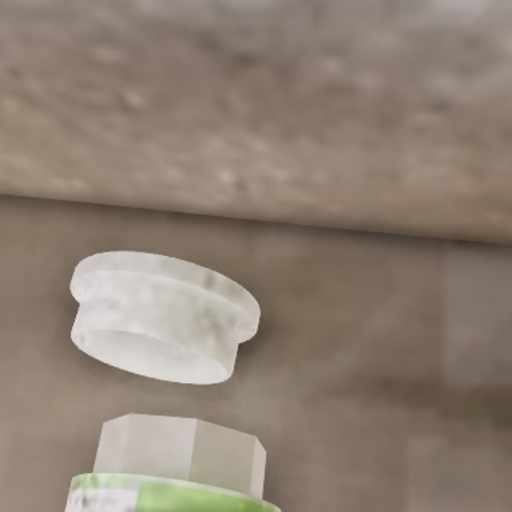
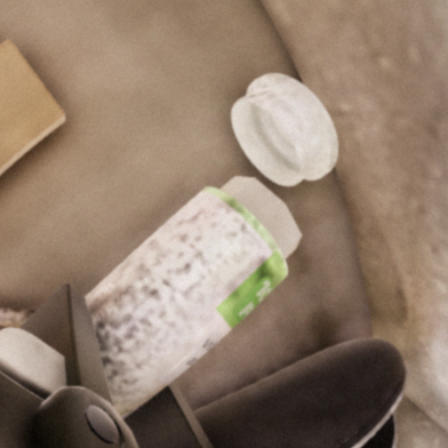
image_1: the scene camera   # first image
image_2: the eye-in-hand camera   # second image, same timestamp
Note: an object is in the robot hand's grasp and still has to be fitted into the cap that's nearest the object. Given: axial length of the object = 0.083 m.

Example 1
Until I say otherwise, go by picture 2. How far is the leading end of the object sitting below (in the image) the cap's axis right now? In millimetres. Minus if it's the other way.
+15.0
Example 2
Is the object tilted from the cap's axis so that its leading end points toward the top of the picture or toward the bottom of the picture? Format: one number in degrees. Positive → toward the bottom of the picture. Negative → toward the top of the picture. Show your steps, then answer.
Leading end at (266, 212)
50 mm back along its center line: (115, 347)
If it were straight, that would be at (103, 332)
The difference has a component of 18.5 px toward the bottom of the picture
At about 4.08 px/mm, that's 18.5 / 4.08 = 4.5 mm
Its back end leans asin(4.5 / 50) = 5° that way, so its leading end points toward the top of the picture
Final answer: -5
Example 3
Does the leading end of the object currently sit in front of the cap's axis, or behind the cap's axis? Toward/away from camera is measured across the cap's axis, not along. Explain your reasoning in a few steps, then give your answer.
Picture 2: leading end at (266, 212), cap at (264, 144)
Picture 1: leading end at (185, 437), cap at (151, 357)
Let g be the gap along the axis, d the offset away from picture 2's camera, and s the offset downward in picture 2
s ≈ 15.0 mm
In picture 2 it looks 8.9 mm out along the axis: 0.88 g + 0.47 d - 0.05 s = 8.9
In picture 1 it looks 7.6 mm across the axis (right is positive): 0.69 d + 0.73 s = 7.6
Solving: g = 13.6 mm, d = -4.9 mm
Final answer: in front
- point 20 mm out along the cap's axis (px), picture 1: (121, 479)
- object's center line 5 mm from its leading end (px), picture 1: (180, 473)
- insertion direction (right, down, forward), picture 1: [0.20, -0.87, 0.44]
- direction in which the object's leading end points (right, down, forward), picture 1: [0.14, -0.85, 0.50]
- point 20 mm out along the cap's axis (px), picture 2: (207, 182)
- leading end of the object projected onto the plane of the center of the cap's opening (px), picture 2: (303, 184)
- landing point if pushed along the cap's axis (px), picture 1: (204, 347)
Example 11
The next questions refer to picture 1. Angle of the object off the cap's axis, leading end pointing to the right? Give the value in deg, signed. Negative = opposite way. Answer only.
-3
